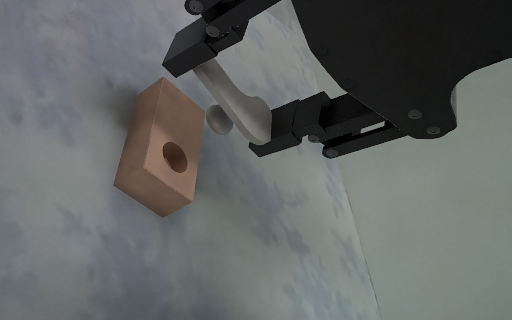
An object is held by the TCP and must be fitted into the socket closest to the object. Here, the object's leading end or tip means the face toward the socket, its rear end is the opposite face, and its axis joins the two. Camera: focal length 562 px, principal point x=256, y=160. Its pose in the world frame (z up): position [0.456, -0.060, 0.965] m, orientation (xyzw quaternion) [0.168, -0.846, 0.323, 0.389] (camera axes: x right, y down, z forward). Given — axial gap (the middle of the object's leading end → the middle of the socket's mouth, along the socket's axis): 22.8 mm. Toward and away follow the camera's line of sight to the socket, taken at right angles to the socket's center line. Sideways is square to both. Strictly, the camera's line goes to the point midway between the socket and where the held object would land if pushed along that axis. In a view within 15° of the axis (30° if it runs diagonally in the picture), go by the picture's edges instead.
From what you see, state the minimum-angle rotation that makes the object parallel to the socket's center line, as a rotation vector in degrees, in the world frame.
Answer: [0, 1, 0]
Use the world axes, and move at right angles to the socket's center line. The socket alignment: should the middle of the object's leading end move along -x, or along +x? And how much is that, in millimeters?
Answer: -x, 2.5 mm
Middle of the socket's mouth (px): x=175, y=157
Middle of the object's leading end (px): x=212, y=124
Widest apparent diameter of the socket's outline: 35 px
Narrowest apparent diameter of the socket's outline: 20 px
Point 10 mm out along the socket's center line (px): x=192, y=146
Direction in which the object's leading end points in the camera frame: [-0.77, 0.41, 0.48]
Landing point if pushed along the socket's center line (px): x=171, y=148
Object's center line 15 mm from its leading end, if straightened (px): x=241, y=106
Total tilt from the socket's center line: 1°
